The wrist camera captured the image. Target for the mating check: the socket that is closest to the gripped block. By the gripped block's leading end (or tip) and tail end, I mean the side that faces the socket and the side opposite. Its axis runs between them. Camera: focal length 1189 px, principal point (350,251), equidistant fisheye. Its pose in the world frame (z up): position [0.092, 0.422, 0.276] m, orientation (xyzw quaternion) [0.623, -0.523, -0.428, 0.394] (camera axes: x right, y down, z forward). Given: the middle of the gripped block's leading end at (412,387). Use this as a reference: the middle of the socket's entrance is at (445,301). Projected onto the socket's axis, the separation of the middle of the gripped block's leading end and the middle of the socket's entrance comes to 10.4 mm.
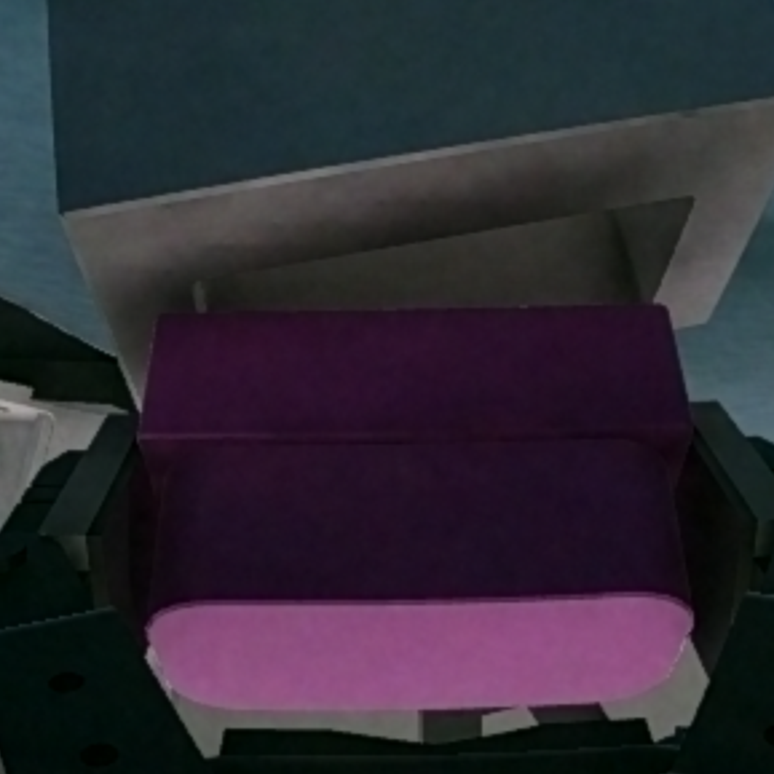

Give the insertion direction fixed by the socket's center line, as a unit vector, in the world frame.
[-0.24, 0.29, -0.93]
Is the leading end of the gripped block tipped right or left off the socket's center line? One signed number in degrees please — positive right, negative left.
9
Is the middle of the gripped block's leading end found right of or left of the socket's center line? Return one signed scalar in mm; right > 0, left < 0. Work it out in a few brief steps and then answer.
Leading end at (412,387), socket at (445,301)
Gap along the axis ≈ 10.4 mm
Pushed straight in, it lands at (395,318)
Its miss has a component of 52.4 px left
Scale that way ≈ 7.55 px/mm
Offset = 52.4 / 7.55 = 6.9 mm
Answer: -6.9
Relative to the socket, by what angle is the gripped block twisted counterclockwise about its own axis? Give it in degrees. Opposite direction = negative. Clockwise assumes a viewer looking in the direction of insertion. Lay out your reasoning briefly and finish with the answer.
Across its leading end, its midline runs from (172,390) to (651,381)
Matched to the socket, that would run from (172,390) to (651,381)
So it's rolled about 0°
Answer: 0
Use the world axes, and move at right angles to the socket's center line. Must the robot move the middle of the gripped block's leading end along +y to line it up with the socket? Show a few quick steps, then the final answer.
Move right ≈ 6.9 mm, along [0.20, -0.92, -0.34]
Move farther from the camera ≈ -1.0 mm, along [-0.95, -0.27, 0.16]
y: 6.9 × -0.92 + -1.0 × -0.27 = -6.1 mm
Answer: No
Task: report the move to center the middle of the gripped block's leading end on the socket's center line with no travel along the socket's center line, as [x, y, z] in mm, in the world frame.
[2.4, -6.1, -2.5]
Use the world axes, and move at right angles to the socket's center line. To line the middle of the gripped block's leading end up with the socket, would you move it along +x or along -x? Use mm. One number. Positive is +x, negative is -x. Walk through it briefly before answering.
Move right ≈ 6.9 mm, along [0.20, -0.92, -0.34]
Move farther from the camera ≈ -1.0 mm, along [-0.95, -0.27, 0.16]
x: 6.9 × 0.2 + -1.0 × -0.95 = 2.3 mm
Answer: 2.3
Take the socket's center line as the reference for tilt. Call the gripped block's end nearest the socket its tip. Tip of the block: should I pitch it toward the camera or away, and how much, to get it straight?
Toward, 16°
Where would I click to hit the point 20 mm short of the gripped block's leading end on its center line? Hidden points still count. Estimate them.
(416,519)
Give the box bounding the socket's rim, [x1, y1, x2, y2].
[189, 194, 698, 395]
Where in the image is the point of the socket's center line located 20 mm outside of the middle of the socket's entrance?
(482,439)
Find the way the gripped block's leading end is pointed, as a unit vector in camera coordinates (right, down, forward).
[0.01, -0.71, 0.71]
